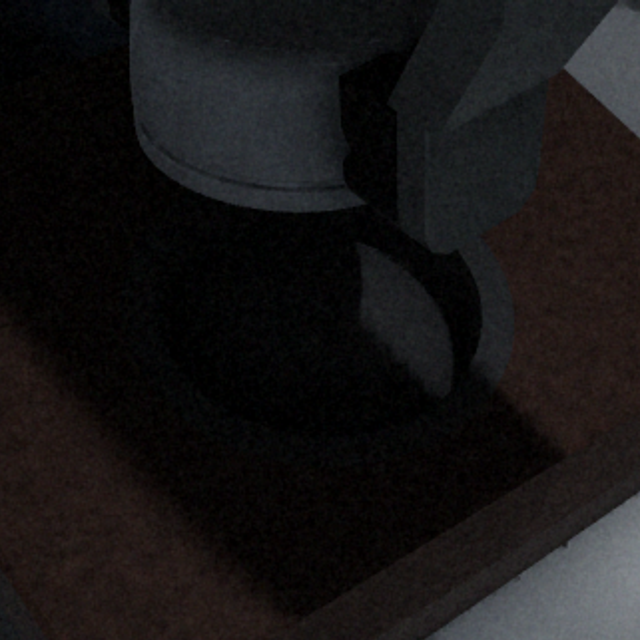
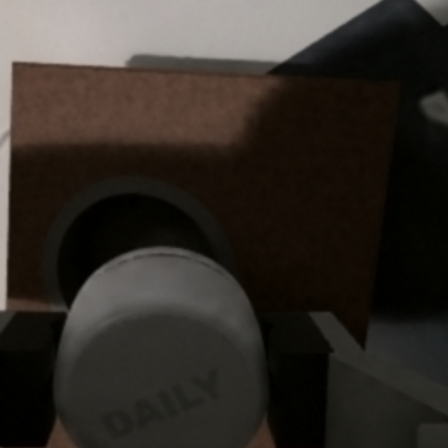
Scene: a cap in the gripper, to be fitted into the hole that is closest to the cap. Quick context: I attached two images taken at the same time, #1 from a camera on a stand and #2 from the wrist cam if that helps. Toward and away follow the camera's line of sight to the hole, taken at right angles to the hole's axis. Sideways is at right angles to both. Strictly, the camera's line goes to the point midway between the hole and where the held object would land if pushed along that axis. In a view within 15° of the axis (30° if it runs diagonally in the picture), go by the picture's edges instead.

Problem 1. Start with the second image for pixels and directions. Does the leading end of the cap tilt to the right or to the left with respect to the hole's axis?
left

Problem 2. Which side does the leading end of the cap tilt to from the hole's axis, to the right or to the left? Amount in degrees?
left, 12 deg
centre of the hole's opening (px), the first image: [321, 301]
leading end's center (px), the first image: [293, 125]
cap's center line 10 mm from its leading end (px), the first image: [293, 53]
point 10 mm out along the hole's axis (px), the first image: [326, 252]
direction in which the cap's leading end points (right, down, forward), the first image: [-0.07, 0.69, 0.72]
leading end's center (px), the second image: [161, 333]
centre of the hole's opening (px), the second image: [135, 276]
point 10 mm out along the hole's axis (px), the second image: [124, 291]
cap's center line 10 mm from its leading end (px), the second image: [161, 365]
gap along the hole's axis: 22 mm
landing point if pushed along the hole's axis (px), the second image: [177, 290]
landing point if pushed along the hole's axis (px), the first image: [286, 240]

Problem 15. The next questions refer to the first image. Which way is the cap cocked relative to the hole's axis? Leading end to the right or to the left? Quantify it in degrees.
right, 3 deg
